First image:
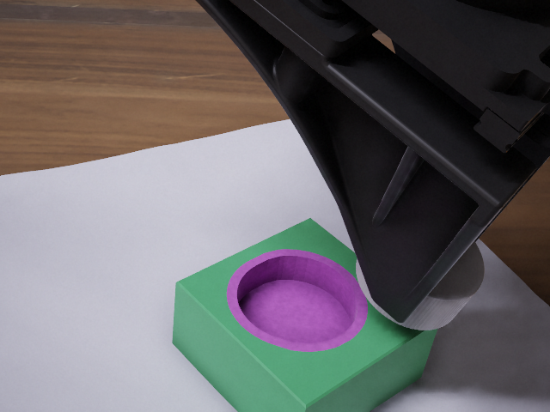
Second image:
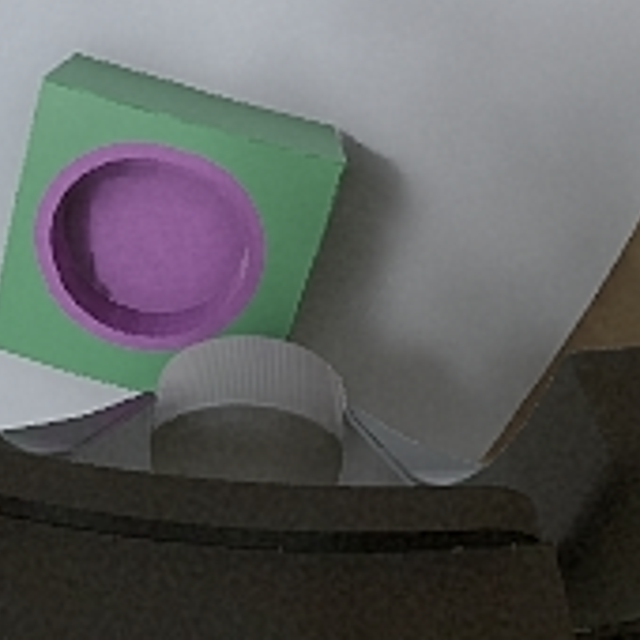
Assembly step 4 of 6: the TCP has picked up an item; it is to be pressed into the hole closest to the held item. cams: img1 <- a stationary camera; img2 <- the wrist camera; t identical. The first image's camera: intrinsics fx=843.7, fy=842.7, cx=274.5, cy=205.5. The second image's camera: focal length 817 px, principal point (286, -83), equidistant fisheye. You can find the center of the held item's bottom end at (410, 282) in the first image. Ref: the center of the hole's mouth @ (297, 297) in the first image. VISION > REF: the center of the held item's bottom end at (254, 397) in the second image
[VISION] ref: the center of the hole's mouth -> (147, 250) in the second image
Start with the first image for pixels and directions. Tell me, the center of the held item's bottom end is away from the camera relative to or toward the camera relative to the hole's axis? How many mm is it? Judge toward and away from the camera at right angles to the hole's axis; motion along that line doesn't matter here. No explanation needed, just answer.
10.1 mm away

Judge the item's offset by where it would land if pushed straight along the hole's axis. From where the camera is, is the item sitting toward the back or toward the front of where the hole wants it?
back

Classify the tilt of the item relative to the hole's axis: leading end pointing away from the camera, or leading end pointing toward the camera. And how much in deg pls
8° away

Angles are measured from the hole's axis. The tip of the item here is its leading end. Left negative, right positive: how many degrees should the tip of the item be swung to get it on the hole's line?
14°

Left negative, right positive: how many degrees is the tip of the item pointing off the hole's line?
-14°

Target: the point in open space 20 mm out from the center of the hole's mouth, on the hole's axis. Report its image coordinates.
(306, 251)

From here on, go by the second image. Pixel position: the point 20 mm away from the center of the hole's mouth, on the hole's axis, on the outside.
(133, 294)

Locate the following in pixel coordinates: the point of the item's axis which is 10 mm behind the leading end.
(252, 435)

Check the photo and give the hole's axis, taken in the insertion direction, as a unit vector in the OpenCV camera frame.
[-0.03, 0.00, 1.00]

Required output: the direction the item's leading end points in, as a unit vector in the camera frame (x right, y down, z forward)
[0.01, -0.26, 0.96]

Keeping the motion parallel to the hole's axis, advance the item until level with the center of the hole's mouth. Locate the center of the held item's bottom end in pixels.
(254, 374)

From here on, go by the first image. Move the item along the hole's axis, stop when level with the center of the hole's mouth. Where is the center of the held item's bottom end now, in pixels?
(404, 302)
